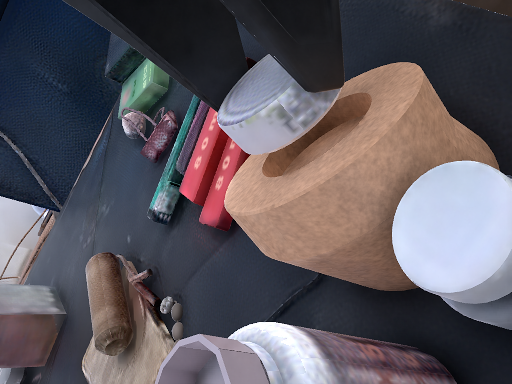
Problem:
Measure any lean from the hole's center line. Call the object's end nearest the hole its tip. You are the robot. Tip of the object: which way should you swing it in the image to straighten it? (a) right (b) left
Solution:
b

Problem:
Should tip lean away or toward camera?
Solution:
toward

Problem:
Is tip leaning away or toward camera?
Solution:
away

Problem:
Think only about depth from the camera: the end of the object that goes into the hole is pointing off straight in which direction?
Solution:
Away from the camera

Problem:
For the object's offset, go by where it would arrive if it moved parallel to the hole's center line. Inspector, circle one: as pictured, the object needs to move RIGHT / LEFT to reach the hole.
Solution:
Right

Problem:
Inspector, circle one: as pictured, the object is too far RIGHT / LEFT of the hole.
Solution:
Left

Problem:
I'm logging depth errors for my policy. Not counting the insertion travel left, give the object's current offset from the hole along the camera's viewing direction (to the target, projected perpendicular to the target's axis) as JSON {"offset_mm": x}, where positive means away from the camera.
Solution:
{"offset_mm": 1.7}

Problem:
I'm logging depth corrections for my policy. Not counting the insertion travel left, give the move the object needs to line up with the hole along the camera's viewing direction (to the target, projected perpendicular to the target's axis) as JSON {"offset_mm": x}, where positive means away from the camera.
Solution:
{"offset_mm": -1.7}
